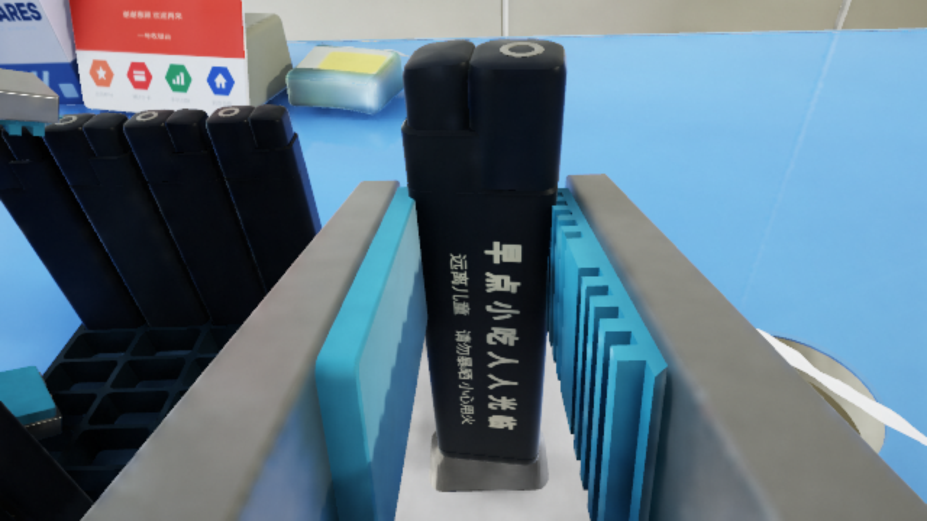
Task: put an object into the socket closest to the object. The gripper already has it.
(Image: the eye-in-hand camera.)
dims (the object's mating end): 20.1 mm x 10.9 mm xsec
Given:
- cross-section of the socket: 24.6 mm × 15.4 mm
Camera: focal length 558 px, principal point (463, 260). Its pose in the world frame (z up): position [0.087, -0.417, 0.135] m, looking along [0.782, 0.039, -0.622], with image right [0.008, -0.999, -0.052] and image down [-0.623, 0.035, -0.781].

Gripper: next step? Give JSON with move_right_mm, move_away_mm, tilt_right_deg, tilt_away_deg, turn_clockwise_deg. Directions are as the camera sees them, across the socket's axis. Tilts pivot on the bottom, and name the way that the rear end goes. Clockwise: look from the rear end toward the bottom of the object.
{"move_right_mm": -0.4, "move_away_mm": -0.1, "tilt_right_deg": -1, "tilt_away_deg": -1, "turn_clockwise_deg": -7}
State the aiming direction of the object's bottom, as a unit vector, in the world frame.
[-0.01, 0.01, -1.00]
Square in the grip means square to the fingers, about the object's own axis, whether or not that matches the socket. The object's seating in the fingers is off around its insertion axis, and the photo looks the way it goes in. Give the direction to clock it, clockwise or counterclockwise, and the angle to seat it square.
counterclockwise, 7°
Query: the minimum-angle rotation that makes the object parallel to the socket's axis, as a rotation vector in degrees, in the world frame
[-1, -1, 0]
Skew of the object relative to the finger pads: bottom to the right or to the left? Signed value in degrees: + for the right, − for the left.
0
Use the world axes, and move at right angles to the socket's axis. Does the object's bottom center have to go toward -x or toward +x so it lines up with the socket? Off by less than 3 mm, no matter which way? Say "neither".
neither
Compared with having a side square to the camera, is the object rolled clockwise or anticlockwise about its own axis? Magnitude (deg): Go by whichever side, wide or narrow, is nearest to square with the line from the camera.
clockwise, 7°
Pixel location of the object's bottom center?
(489, 440)
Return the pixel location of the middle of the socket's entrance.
(488, 456)
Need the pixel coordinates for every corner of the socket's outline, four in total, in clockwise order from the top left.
(431, 427), (542, 424), (550, 489), (428, 492)
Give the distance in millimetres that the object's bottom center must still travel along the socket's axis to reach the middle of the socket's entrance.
5.9 mm
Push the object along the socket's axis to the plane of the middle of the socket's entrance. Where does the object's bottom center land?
(490, 456)
